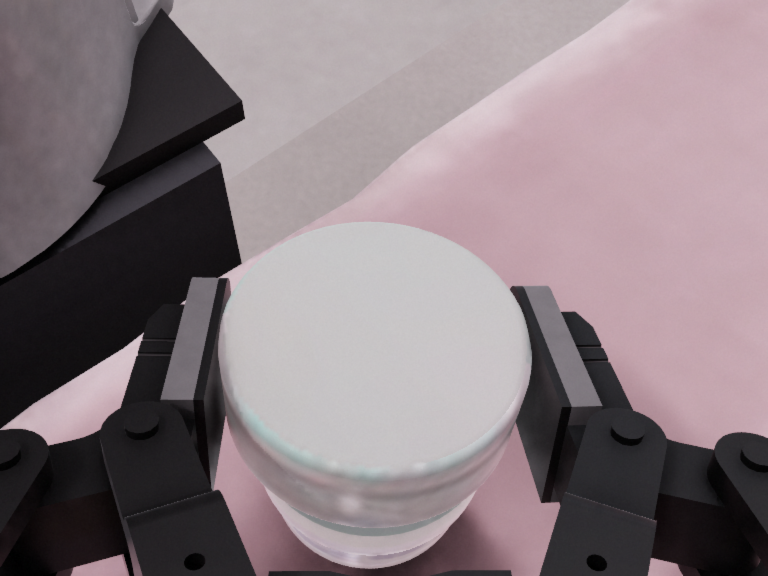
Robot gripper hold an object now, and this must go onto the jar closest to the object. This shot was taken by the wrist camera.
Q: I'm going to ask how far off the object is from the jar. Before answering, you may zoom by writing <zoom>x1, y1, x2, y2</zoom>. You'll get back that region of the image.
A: <zoom>120, 166, 530, 576</zoom>
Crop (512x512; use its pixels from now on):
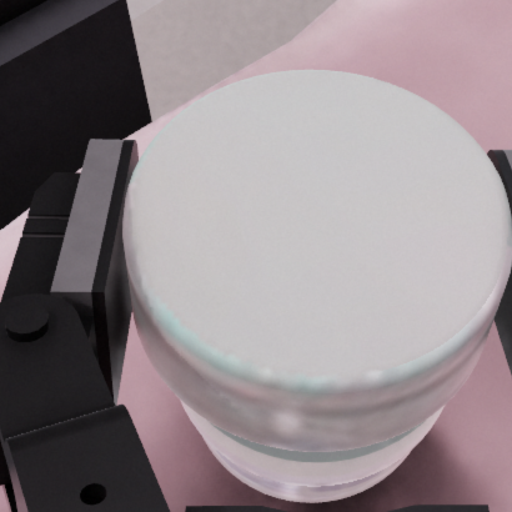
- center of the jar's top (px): [316, 303]
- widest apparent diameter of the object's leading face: 360 px
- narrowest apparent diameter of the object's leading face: 304 px
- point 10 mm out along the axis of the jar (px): [318, 280]
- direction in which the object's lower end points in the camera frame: [-0.07, 0.63, 0.77]
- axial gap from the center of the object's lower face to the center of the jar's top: 0.9 cm
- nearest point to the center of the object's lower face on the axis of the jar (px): [317, 282]
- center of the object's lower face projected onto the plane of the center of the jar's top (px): [311, 304]
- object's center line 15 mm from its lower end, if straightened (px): [315, 244]
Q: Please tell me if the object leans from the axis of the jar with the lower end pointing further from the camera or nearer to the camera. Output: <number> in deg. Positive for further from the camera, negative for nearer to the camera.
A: -11
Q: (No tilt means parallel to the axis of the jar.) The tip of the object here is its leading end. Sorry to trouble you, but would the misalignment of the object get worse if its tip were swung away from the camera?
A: No
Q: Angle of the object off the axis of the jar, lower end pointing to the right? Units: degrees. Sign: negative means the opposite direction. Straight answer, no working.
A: -1
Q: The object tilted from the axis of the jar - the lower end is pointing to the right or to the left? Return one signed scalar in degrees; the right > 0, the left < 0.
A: -1
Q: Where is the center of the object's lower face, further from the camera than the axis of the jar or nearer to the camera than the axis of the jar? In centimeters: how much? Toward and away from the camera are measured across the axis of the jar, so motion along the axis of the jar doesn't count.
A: 0.0 cm
